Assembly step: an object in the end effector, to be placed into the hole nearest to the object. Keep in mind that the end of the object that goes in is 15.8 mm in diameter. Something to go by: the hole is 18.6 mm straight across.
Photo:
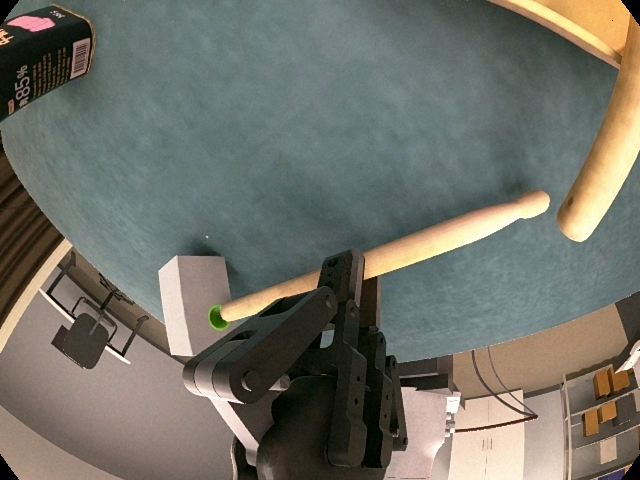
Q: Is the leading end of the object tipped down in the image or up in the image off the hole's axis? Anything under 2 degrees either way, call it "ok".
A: ok
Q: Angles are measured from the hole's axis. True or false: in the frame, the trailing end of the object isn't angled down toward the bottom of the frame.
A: True
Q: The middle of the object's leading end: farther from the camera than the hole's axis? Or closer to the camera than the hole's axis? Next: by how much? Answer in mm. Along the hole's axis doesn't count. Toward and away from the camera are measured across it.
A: 5.6 mm farther
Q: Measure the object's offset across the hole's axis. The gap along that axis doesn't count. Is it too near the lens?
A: No
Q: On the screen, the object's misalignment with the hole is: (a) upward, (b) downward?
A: (a) upward
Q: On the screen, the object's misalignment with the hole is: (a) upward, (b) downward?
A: (a) upward
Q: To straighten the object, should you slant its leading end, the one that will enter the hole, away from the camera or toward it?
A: away
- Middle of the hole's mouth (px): x=219, y=317
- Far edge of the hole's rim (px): x=228, y=315
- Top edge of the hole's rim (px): x=216, y=306
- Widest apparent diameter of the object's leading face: 16 px
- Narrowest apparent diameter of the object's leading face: 12 px
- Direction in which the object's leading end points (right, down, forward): [-0.83, 0.35, 0.44]
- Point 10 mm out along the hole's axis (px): x=225, y=316
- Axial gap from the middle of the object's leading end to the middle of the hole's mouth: 2.5 mm
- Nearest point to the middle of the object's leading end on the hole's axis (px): x=220, y=317
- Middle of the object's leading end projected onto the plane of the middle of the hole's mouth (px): x=224, y=313
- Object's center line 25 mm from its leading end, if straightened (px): x=241, y=309
